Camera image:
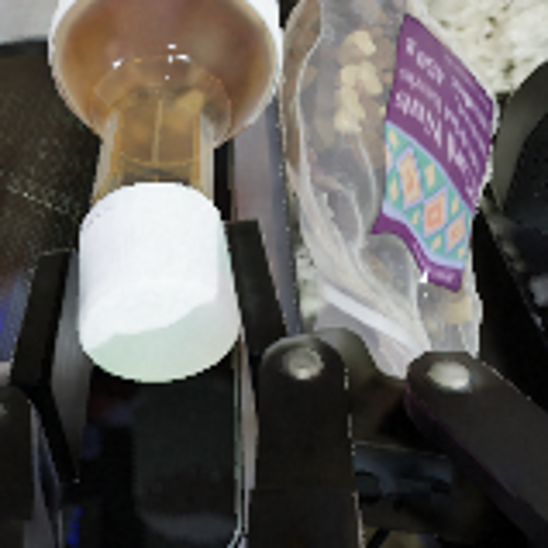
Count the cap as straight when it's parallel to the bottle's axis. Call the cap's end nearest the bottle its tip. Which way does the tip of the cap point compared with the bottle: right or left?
Left
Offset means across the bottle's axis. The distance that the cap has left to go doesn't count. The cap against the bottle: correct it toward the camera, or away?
toward the camera
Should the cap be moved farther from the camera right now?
No
